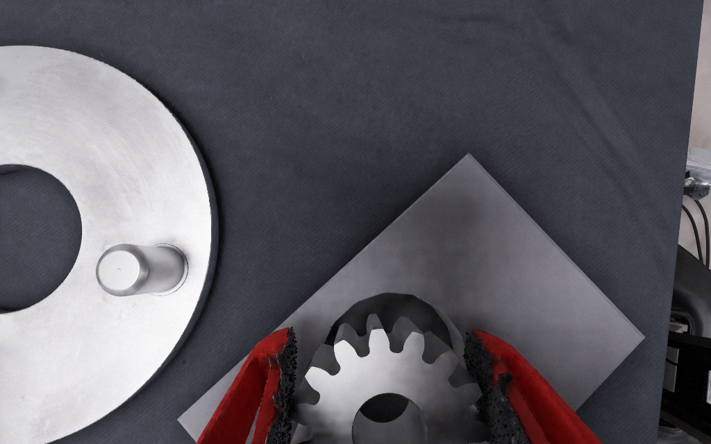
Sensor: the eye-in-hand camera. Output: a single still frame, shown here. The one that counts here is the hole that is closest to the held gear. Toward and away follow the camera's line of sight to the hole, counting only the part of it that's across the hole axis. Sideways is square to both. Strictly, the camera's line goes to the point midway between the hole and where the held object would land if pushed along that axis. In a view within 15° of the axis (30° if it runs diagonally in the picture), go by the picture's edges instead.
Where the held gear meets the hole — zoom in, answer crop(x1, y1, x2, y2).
crop(230, 144, 530, 444)
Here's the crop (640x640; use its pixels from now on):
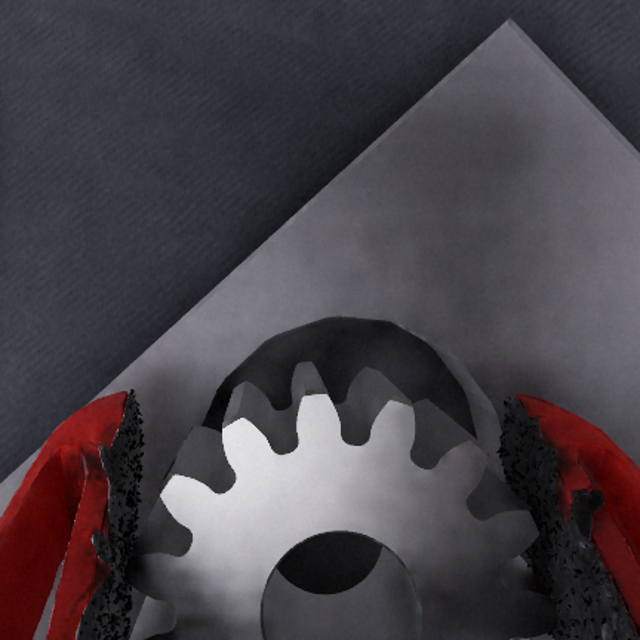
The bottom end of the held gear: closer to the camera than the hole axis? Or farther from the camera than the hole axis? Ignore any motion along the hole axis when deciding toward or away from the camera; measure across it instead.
farther
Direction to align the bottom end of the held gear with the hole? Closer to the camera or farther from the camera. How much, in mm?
1.5 mm closer
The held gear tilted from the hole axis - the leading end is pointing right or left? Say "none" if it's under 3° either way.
none
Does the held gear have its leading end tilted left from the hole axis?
no
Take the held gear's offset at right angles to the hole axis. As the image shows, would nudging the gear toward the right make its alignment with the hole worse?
No
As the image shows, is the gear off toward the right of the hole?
No
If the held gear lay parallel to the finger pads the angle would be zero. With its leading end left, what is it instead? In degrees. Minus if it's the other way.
-1
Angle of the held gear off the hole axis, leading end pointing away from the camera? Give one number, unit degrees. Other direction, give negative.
1
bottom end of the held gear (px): (324, 531)
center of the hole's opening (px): (351, 479)
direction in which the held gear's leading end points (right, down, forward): [0.01, 0.13, 0.99]
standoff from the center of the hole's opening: 10.1 mm
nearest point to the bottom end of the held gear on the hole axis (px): (362, 500)
